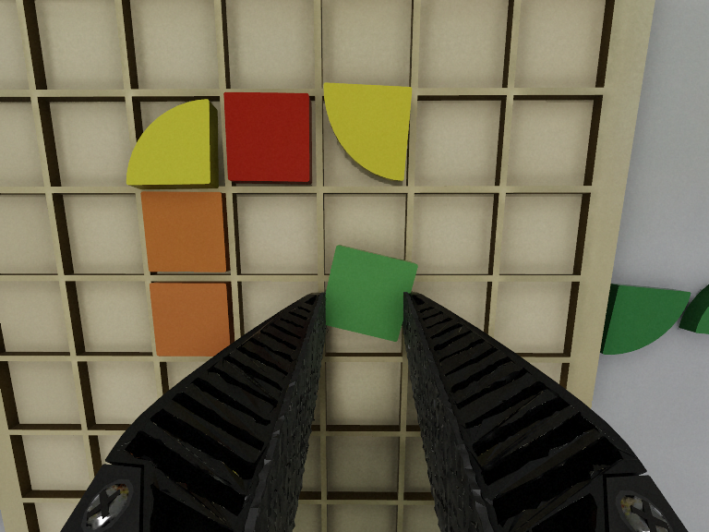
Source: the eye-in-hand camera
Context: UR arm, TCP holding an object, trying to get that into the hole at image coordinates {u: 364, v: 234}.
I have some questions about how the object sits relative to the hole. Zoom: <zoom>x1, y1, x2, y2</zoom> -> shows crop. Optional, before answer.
<zoom>200, 150, 520, 470</zoom>
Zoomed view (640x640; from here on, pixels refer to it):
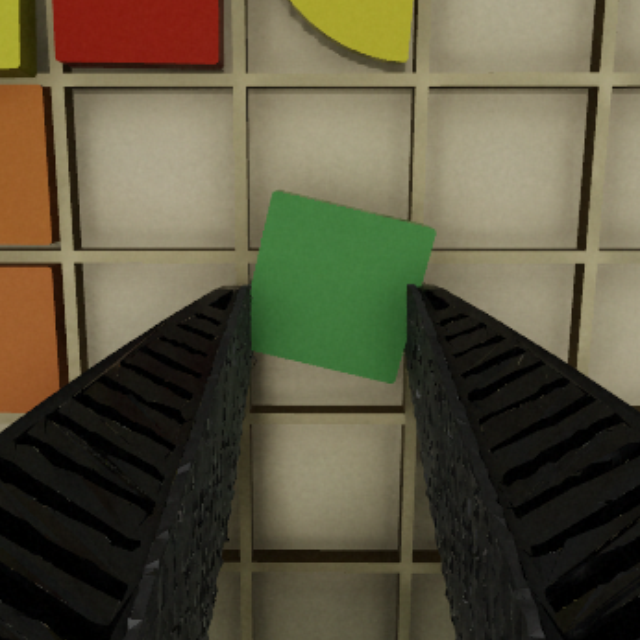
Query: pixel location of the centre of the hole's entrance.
(329, 170)
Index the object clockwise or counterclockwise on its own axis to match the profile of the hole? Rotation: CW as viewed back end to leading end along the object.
counterclockwise
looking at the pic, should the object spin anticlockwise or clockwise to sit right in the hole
anticlockwise
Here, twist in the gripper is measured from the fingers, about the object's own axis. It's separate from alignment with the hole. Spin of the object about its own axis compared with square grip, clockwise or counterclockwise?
clockwise
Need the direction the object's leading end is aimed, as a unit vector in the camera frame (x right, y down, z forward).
[0.03, -0.14, 0.99]
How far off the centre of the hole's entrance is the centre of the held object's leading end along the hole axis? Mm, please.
Hard to tell from nearly end-on: about 0 to 5 mm. A side view would settle it.
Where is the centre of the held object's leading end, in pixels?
(334, 282)
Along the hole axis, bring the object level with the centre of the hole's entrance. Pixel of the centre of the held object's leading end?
(333, 279)
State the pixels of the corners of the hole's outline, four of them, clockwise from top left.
(244, 84), (416, 85), (411, 252), (247, 251)
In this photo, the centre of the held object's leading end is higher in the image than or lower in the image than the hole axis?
lower
